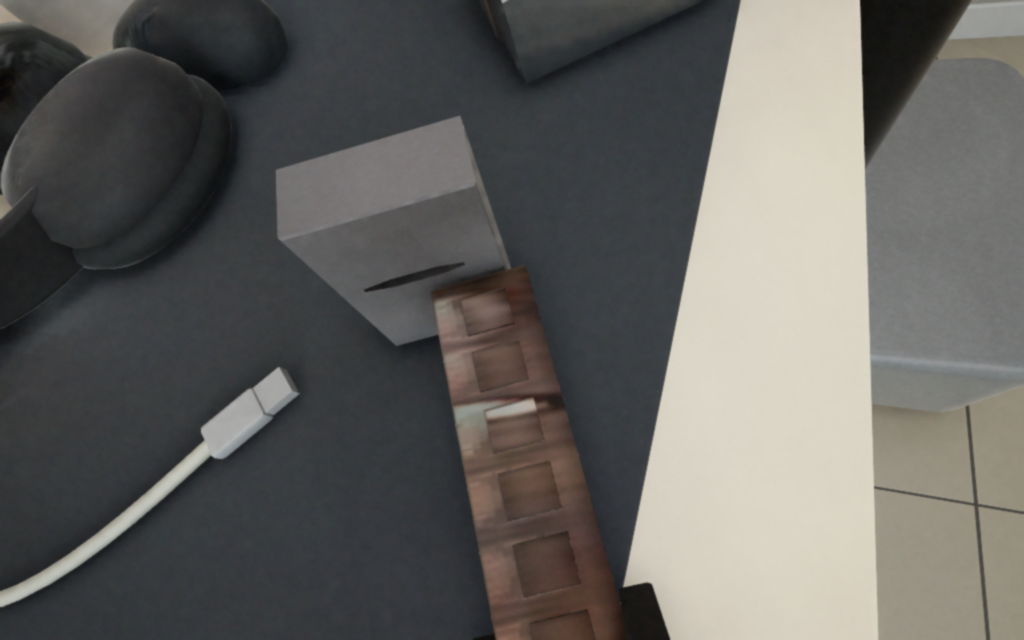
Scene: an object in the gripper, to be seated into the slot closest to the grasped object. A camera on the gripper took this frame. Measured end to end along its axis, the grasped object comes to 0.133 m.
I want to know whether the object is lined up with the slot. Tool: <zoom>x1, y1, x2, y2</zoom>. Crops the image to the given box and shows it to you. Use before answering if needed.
<zoom>150, 110, 680, 640</zoom>
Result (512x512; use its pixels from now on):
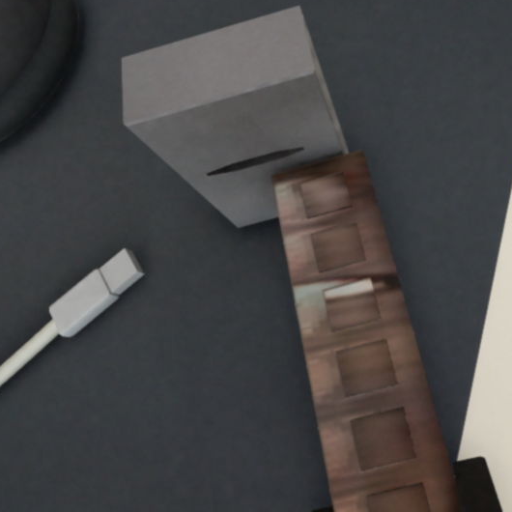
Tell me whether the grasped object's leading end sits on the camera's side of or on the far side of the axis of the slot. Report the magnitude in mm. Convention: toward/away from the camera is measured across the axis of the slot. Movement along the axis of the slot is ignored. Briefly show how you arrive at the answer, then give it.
Leading end at (316, 162), slot at (255, 161)
Gap along the axis ≈ 1.7 mm
Pushed straight in, it lands at (315, 158)
Its miss has a component of 6.8 px away from the camera
Scale that way ≈ 1.77 px/mm
Offset = 6.8 / 1.77 = 3.8 mm
Answer: 3.8 mm to the far side
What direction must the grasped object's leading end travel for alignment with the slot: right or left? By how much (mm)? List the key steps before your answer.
Leading end at (316, 162), slot at (255, 161)
Gap along the axis ≈ 1.7 mm
Pushed straight in, it lands at (315, 158)
Its miss has a component of 60.3 px right
Scale that way ≈ 3.49 px/mm
Offset = 60.3 / 3.49 = 17.3 mm
Answer: 17.3 mm left
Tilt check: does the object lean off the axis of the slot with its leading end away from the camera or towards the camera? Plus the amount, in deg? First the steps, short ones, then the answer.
If it were straight, the object would be seen about 61° from end-on
It's seen about 62° from end-on
Its tail end leans 62 - 61 = 1° away from the camera, so its leading end points towards the camera
Answer: 1 degree towards
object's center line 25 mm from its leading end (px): (335, 241)
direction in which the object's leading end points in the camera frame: [-0.23, -0.89, 0.39]
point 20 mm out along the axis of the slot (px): (265, 225)
